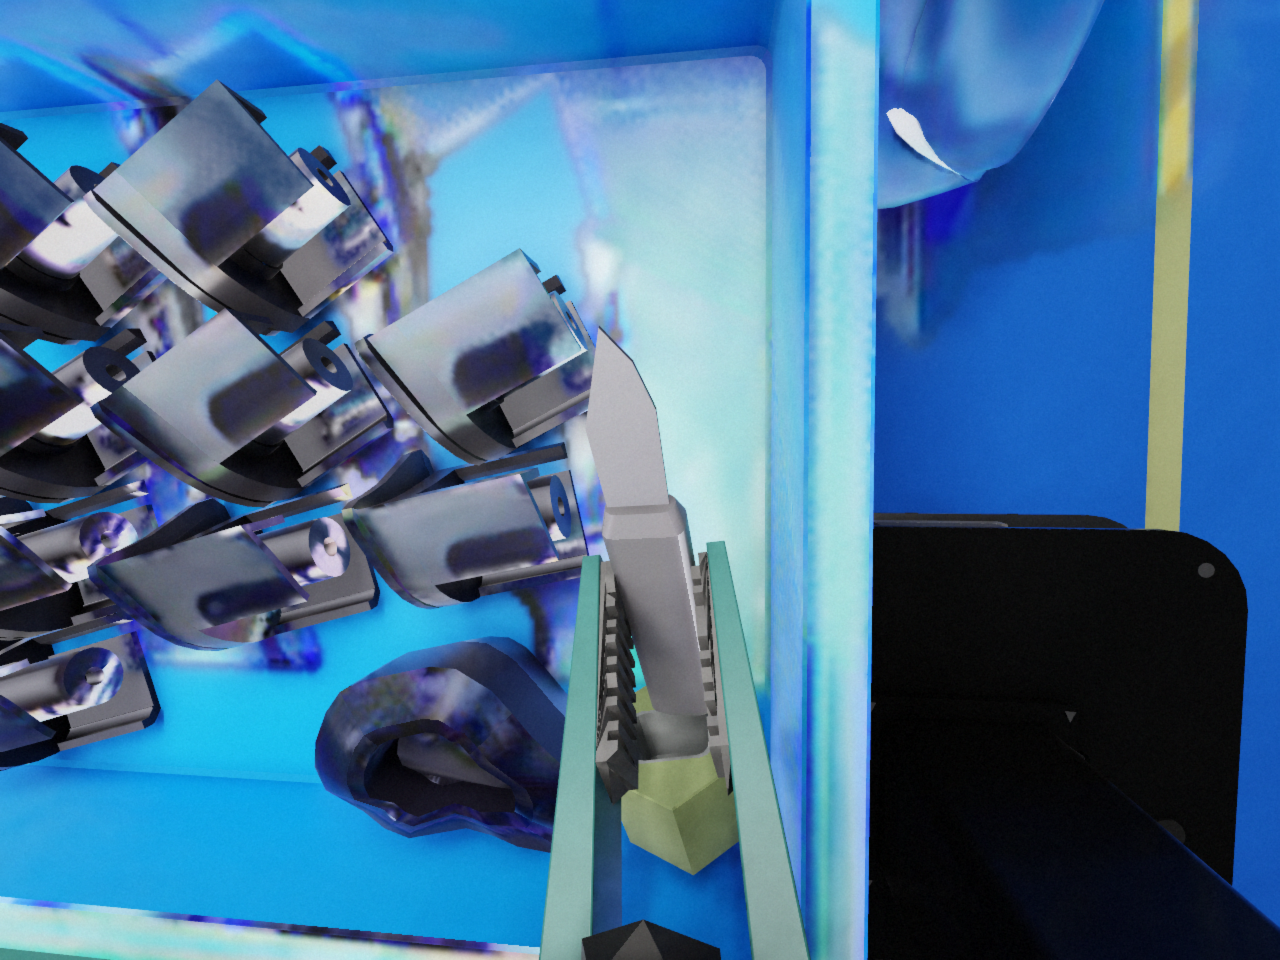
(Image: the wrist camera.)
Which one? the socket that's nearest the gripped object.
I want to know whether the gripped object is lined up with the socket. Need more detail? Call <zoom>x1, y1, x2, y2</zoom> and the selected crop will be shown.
<zoom>550, 530, 850, 830</zoom>
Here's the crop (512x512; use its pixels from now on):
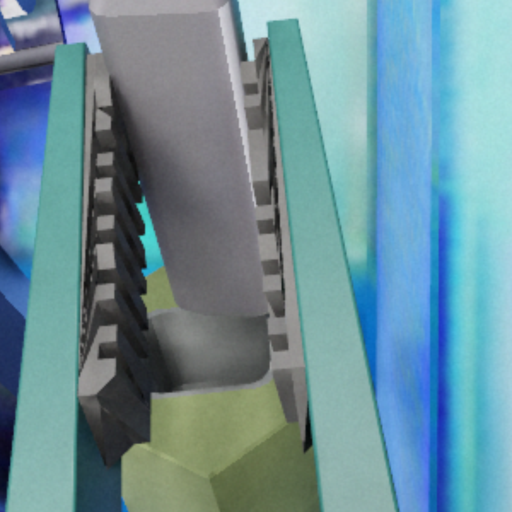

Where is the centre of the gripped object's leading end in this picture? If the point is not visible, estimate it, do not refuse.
[232, 293]

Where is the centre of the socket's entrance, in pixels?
[203, 347]

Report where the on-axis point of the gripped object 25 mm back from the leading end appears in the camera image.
[211, 204]

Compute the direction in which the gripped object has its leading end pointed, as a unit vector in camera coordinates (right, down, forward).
[0.17, 0.77, 0.62]

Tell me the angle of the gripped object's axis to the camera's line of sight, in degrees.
31°

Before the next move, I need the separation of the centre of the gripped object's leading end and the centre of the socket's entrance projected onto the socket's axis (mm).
4 mm

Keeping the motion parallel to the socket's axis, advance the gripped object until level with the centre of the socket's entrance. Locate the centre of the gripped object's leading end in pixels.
[235, 308]

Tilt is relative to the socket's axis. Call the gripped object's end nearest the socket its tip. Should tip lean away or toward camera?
toward

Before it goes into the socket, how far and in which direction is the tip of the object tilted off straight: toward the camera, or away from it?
5° away from the camera

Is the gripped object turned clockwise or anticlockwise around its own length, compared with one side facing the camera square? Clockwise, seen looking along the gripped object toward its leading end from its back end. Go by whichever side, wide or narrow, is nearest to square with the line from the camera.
Clockwise

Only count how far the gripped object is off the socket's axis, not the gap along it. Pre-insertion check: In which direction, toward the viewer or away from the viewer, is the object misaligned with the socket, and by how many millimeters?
Away from the viewer, 5 mm

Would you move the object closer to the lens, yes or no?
Yes

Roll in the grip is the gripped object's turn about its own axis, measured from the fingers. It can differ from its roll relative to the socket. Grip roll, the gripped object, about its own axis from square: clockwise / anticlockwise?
Clockwise

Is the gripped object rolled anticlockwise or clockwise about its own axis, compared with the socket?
Clockwise

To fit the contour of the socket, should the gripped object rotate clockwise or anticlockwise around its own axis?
Anticlockwise
